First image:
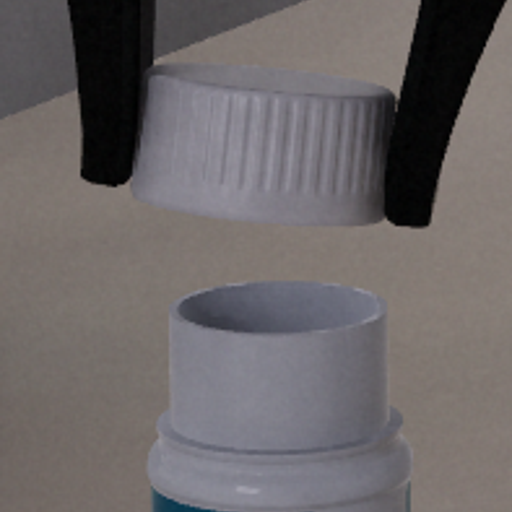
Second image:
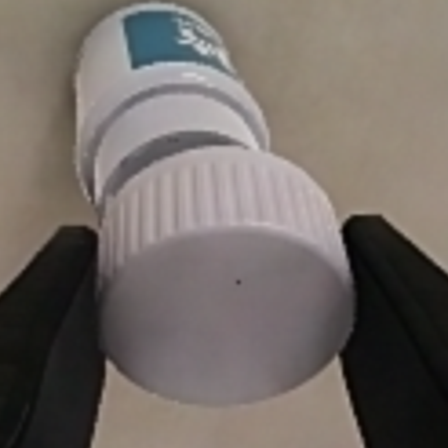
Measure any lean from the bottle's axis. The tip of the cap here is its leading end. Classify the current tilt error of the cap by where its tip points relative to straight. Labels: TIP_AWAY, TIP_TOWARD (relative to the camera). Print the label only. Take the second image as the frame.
TIP_TOWARD
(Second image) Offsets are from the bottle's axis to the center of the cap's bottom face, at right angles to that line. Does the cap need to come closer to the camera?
No.
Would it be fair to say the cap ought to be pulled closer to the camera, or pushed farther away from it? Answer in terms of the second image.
pushed
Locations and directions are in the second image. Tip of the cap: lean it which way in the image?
Left
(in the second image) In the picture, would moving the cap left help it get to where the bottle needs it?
Yes
